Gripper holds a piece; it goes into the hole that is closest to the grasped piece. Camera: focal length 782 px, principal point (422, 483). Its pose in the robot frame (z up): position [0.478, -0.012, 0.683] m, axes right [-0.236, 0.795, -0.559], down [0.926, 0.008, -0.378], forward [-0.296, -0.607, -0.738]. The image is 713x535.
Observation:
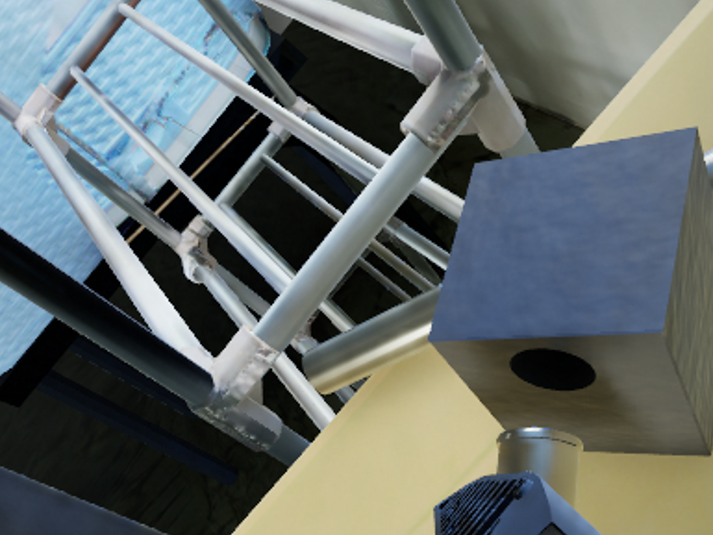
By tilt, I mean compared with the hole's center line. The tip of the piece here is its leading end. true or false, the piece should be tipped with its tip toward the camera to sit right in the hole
false
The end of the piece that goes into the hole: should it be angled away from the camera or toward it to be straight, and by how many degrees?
Away from the camera, 6°
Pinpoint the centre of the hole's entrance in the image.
(552, 370)
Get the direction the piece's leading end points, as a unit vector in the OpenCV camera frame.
[0.11, -0.97, 0.21]
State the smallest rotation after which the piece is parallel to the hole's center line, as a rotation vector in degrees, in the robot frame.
[0, -8, -3]
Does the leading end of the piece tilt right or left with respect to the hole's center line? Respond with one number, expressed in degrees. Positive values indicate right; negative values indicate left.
-7
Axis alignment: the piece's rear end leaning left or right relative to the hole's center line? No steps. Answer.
Right
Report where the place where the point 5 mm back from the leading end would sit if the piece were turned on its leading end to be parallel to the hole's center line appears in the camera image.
(536, 448)
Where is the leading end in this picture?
(540, 431)
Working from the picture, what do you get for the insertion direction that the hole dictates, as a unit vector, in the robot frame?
[-1.00, 0.00, 0.00]
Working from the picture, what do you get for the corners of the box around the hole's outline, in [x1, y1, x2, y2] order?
[509, 348, 595, 390]
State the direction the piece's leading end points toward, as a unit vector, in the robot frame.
[-0.99, -0.05, 0.15]
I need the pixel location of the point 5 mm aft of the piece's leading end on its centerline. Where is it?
(538, 449)
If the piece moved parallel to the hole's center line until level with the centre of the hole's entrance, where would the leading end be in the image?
(553, 369)
